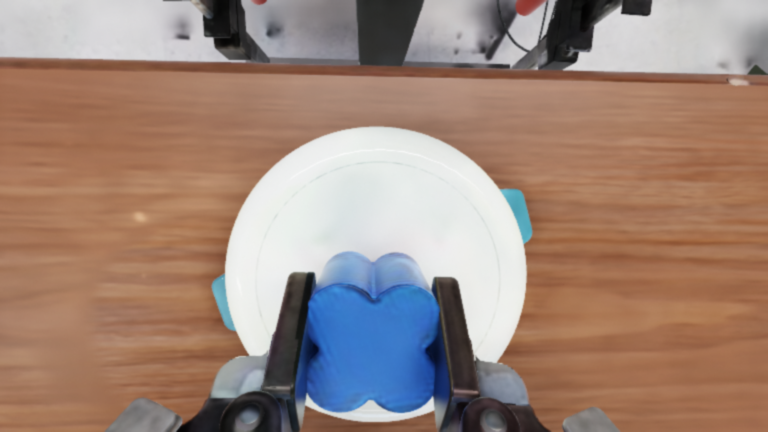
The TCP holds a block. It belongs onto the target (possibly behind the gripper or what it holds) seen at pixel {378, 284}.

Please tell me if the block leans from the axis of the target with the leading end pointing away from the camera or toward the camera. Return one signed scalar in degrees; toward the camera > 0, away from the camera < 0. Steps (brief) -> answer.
Leading end at [371, 300]
30 mm back along its center line: [372, 334]
If it were straight, that would be at [373, 331]
The difference has a component of 2.4 px away from the camera
At about 3.27 px/mm, that's 2.4 / 3.27 = 0.7 mm
Its tail end leans asin(0.7 / 30) = 1° that way, so its leading end points toward the camera
Answer: 1
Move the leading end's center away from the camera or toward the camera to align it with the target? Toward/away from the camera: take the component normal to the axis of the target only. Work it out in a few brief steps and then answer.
Leading end at [371, 300], target at [378, 284]
Gap along the axis ≈ 3.3 mm
Pushed straight on, it lands at [371, 297]
Its miss has a component of 11.4 px away from the camera
Scale that way ≈ 2.57 px/mm
Offset = 11.4 / 2.57 = 4.4 mm
Answer: toward
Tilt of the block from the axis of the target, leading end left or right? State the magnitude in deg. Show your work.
Leading end at [371, 300]
30 mm back along its center line: [372, 334]
If it were straight, that would be at [373, 331]
The difference has a component of 2.0 px left
At about 3.4 px/mm, that's 2.0 / 3.4 = 0.6 mm
Its tail end leans asin(0.6 / 30) = 1° that way, so its leading end points right
Answer: right, 1°
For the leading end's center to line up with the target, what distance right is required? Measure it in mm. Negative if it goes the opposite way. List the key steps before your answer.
Leading end at [371, 300], target at [378, 284]
Gap along the axis ≈ 3.3 mm
Pushed straight on, it lands at [371, 297]
Its miss has a component of 8.6 px left
Scale that way ≈ 2.64 px/mm
Offset = 8.6 / 2.64 = 3.3 mm
Answer: 3.3
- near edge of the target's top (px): [363, 138]
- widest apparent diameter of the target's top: 290 px
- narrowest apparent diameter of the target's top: 281 px
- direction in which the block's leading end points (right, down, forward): [-0.04, -0.13, 0.99]
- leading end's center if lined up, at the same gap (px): [379, 287]
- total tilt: 2°
